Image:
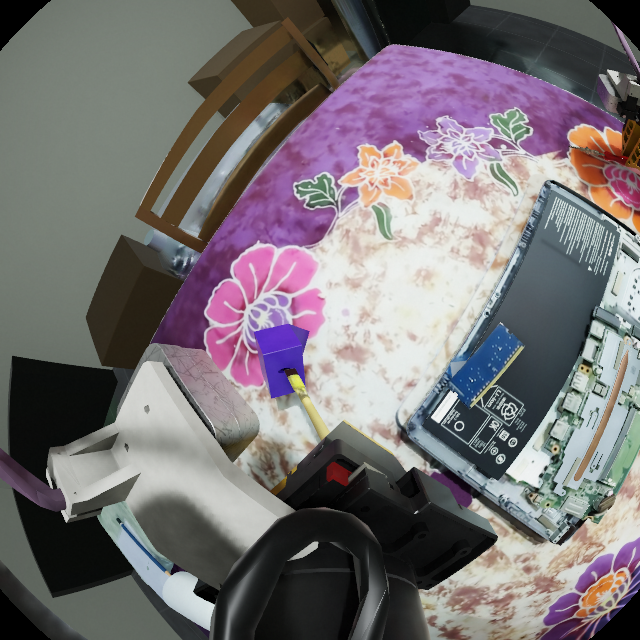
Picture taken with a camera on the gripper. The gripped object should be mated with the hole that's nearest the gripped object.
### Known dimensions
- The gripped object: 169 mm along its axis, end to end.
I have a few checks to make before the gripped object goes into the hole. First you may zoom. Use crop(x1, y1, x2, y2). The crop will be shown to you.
crop(230, 320, 330, 420)
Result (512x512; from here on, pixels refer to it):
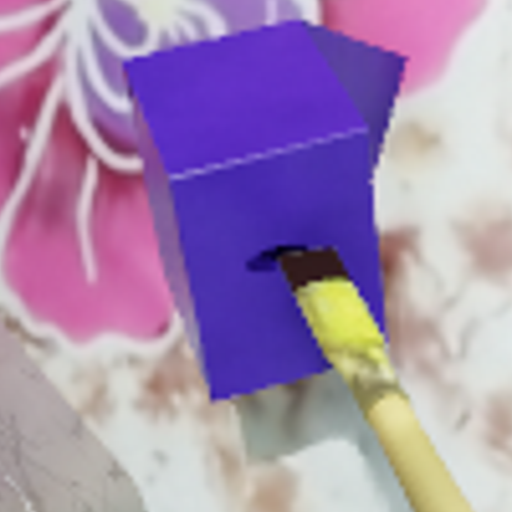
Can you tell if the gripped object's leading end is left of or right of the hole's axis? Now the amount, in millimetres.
right, 4.4 mm
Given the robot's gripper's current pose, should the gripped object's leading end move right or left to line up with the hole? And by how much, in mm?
left, 4.4 mm
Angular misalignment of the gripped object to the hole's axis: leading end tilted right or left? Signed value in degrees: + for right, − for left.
0
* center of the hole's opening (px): (278, 258)
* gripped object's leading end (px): (305, 254)
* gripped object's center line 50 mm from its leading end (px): (410, 453)
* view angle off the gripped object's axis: 39°
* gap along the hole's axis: 4.2 mm
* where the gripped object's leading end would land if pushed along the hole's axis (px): (298, 240)
